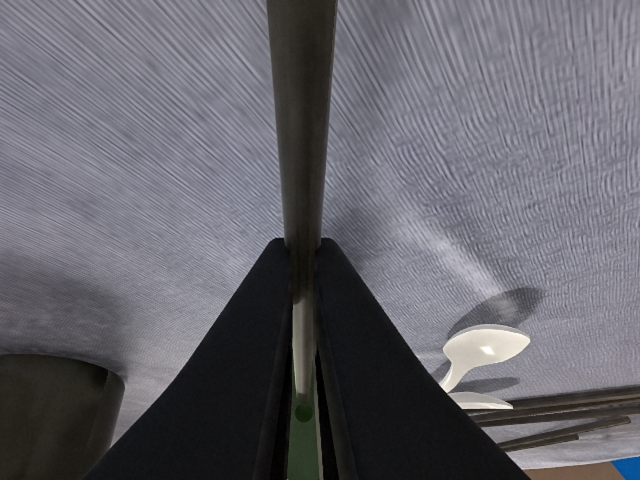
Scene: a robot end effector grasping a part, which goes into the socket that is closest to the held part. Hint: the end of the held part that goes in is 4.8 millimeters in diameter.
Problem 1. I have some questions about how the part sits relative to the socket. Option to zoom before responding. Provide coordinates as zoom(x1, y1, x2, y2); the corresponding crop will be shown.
zoom(260, 350, 360, 450)
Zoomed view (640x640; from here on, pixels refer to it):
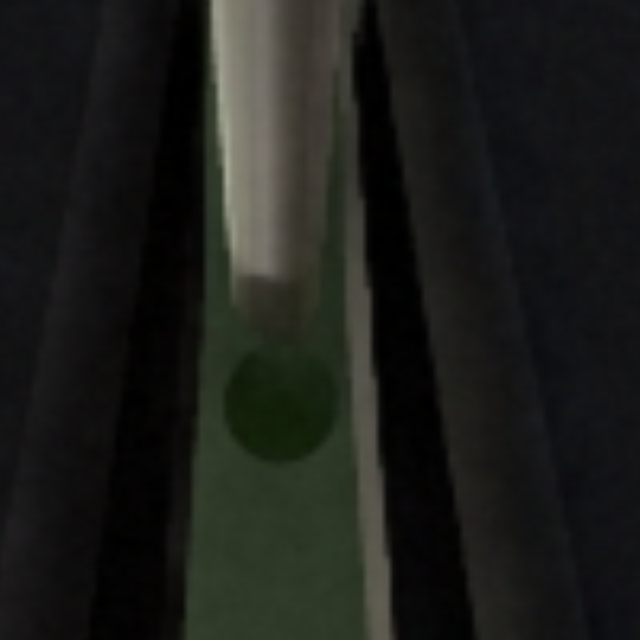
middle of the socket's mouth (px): [281, 402]
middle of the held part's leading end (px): [276, 301]
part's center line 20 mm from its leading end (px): [276, 188]
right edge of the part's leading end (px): [319, 301]
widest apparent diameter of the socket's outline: 123 px
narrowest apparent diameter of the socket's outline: 114 px
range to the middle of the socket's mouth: 14.1 cm
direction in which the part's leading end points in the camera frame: [-0.03, 0.59, 0.81]
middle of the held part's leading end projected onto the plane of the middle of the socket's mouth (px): [275, 316]
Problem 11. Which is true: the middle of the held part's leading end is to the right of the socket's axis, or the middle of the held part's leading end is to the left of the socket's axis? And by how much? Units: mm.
0.4 mm left
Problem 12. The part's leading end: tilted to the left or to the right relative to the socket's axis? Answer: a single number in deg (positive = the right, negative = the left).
+1
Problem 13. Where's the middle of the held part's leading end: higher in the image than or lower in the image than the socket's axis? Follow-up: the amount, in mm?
4.3 mm higher
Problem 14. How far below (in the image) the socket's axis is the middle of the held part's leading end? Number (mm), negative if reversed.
-4.3
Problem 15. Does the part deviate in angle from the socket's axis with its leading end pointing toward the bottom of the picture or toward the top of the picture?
up
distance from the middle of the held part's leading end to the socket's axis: 4.3 mm
